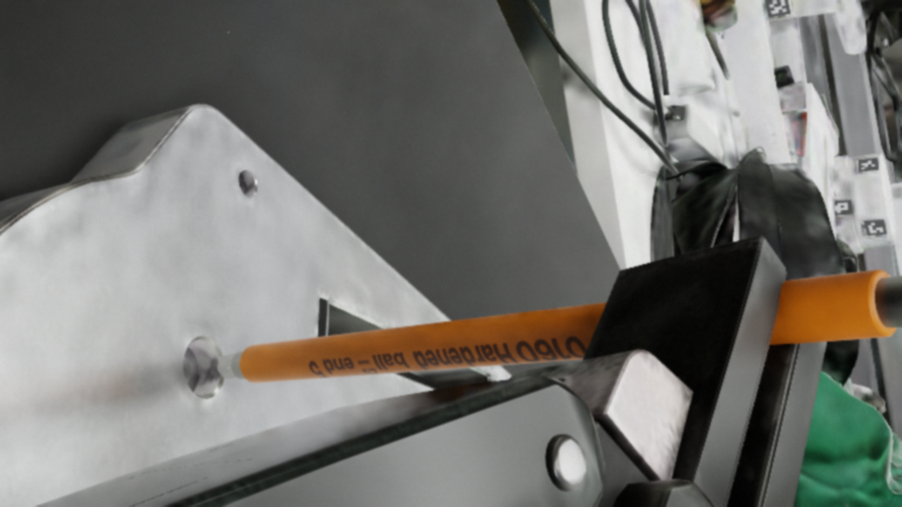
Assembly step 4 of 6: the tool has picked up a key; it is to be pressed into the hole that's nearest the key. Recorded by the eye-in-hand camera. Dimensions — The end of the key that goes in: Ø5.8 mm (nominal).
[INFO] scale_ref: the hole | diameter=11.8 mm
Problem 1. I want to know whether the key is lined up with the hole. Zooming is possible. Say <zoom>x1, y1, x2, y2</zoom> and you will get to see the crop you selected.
<zoom>120, 270, 320, 470</zoom>
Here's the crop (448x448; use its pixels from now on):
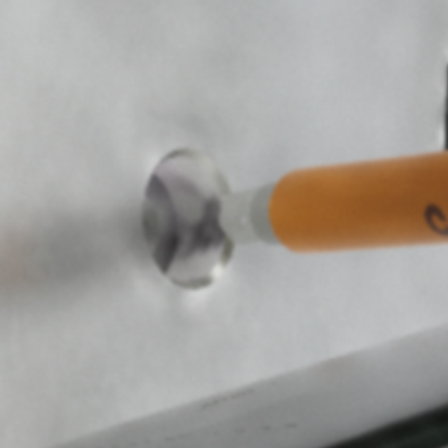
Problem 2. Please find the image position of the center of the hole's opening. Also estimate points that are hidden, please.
(190, 218)
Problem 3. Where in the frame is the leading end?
(237, 217)
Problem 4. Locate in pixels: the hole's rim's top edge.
(182, 154)
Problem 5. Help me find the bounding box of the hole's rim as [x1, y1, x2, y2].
[147, 155, 231, 282]
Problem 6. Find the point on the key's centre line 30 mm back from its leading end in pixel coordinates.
(427, 198)
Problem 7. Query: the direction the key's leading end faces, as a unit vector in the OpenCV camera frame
[-0.68, 0.13, 0.72]
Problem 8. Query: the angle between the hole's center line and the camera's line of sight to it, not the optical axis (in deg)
50 deg
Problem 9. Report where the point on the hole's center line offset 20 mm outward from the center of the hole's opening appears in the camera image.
(365, 194)
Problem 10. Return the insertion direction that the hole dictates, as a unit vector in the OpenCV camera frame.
[-0.88, 0.16, 0.44]
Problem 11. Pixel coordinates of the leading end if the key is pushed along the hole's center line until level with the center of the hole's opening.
(194, 223)
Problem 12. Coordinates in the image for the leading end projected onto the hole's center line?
(232, 212)
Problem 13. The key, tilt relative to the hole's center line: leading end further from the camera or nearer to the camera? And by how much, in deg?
Further, 20 deg
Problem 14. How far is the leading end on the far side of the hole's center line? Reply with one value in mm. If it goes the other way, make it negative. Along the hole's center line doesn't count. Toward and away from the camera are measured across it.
0.5
